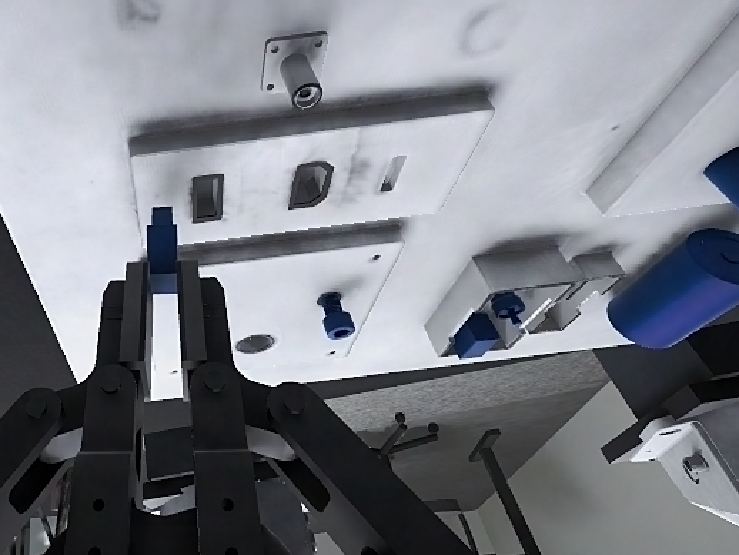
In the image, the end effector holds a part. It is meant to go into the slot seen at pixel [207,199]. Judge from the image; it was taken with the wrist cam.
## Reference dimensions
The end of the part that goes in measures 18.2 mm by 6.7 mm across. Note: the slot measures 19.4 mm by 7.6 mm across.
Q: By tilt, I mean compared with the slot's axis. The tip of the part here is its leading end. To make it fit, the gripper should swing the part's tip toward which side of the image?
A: Left
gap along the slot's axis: 10.7 mm
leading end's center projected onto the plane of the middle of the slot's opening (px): (160, 204)
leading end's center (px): (163, 227)

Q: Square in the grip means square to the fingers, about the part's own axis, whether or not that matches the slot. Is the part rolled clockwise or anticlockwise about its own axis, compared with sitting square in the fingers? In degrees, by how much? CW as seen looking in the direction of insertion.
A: 0°
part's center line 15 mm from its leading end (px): (163, 258)
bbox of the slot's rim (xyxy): [196, 178, 218, 218]

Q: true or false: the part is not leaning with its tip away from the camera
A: false
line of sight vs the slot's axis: 48°
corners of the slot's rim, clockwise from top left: (196, 181), (218, 178), (217, 216), (196, 218)
